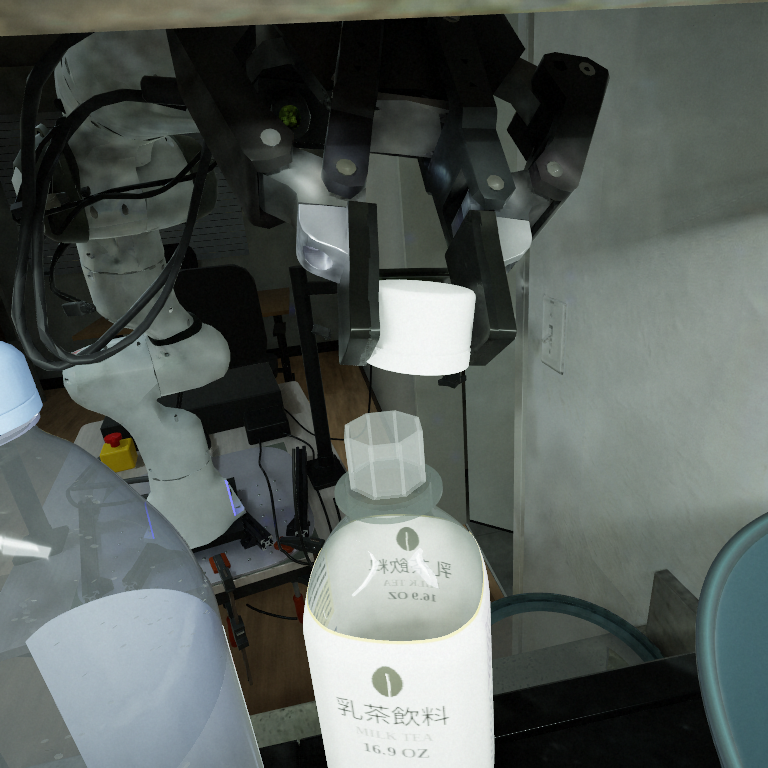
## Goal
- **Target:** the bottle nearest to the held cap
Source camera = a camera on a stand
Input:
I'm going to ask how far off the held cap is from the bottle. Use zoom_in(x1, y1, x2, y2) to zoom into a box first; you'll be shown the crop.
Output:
zoom_in(290, 200, 540, 450)
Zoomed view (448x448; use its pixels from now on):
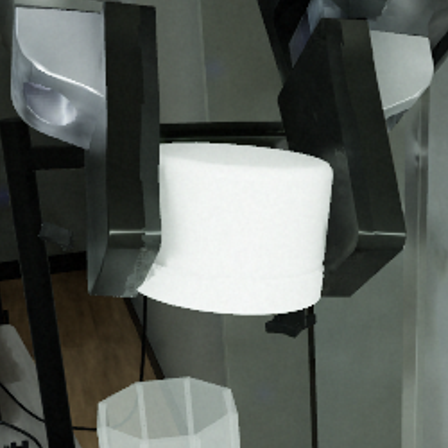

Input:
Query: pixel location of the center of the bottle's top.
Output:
x=165, y=407

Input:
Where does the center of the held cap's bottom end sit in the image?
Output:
x=223, y=285

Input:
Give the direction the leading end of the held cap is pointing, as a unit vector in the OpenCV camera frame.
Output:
[-0.07, 0.95, 0.31]

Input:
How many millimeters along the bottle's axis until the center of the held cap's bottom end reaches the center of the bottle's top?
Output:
20.2 mm

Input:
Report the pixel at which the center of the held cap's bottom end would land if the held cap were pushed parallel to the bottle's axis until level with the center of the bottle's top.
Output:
x=231, y=403

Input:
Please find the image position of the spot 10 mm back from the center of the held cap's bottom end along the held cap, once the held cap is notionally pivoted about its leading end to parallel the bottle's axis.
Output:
x=219, y=222

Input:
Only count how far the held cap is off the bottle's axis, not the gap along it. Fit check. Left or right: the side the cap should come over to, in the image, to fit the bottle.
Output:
Left

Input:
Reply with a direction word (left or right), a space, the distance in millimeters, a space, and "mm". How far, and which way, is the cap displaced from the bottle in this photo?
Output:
right 10.7 mm

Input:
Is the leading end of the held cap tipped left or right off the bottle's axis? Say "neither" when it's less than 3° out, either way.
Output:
Left

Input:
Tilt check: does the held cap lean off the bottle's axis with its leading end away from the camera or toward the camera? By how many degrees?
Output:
Toward, 4.0°

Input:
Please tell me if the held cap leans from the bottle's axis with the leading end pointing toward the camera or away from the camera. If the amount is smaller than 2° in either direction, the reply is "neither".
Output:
Toward

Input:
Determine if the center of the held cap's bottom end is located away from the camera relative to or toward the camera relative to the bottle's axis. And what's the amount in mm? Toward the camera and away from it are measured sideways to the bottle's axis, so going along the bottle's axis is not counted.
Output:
Toward, 0.4 mm

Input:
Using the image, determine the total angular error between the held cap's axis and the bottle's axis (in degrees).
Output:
9.8°
